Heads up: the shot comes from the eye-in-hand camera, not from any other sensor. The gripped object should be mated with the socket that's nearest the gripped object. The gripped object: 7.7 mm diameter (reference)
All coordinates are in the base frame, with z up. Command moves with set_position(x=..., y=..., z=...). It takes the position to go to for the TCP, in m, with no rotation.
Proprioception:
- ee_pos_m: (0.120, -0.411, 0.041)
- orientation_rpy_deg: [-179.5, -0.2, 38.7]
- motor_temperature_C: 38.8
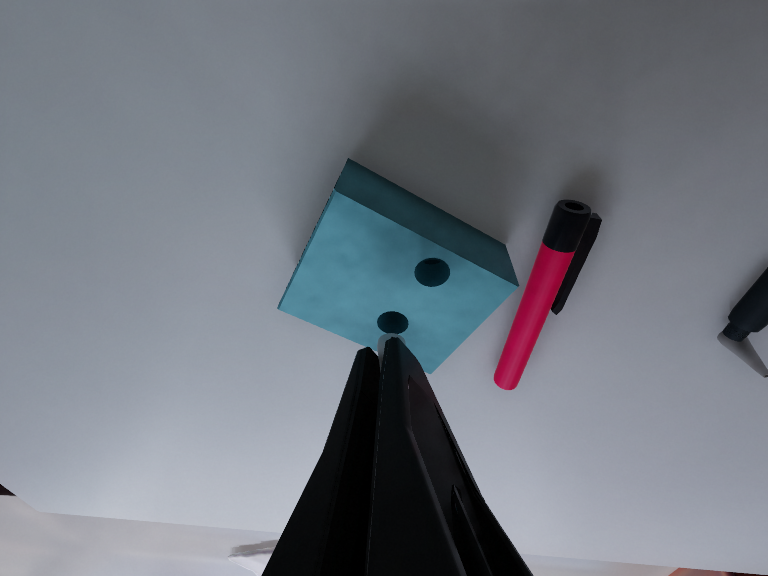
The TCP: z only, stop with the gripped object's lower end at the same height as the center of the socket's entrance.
set_position(x=0.120, y=-0.411, z=0.028)
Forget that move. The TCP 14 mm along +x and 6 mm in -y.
set_position(x=0.134, y=-0.417, z=0.041)
